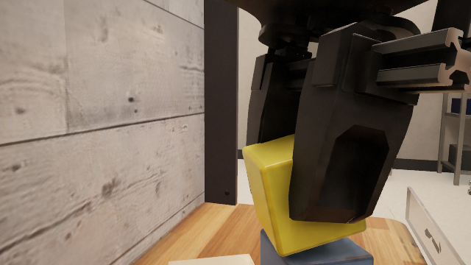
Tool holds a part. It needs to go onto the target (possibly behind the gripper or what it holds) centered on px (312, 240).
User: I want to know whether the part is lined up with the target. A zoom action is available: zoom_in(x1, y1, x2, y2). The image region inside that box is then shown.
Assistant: zoom_in(210, 25, 450, 265)
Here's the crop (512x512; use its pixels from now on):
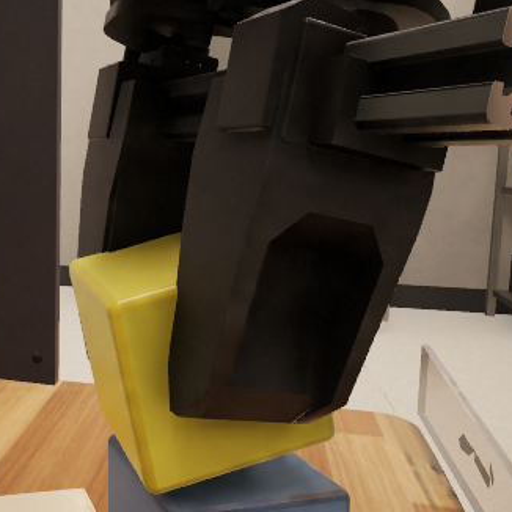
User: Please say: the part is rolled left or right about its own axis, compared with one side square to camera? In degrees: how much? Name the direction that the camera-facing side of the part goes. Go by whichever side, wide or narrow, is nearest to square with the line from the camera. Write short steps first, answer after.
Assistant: Across its leading end, its midline runs from (122, 452) to (291, 401)
Square to the camera, that would run from (119, 439) to (300, 413)
So it's rolled about 17° right
So: Right, 17°
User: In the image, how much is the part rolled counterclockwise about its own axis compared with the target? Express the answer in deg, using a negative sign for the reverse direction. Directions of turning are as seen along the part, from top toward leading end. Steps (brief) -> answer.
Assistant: Across its leading end, its midline runs from (122, 452) to (291, 401)
Matched to the target, that would run from (124, 456) to (287, 398)
So it's rolled about 5° clockwise
So: -5
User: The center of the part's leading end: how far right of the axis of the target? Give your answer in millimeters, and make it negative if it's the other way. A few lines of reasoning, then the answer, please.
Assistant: Leading end at (208, 426), target at (218, 459)
Gap along the axis ≈ 5.6 mm
Pushed straight on, it lands at (206, 459)
Its miss has a component of 12.1 px left
Scale that way ≈ 6.29 px/mm
Offset = 12.1 / 6.29 = 1.9 mm
So: -1.9
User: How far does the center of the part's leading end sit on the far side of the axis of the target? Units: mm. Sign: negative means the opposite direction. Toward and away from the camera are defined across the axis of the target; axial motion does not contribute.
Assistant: -0.7
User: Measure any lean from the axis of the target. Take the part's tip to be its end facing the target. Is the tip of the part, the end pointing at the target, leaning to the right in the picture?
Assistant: Yes
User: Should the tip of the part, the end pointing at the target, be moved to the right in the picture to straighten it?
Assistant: No
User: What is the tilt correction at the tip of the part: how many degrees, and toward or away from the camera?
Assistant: 8° toward the camera
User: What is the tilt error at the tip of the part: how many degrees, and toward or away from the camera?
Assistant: 8° away from the camera
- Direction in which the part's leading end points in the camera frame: [0.22, 0.96, 0.20]
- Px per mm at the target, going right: 6.3
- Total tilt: 14°
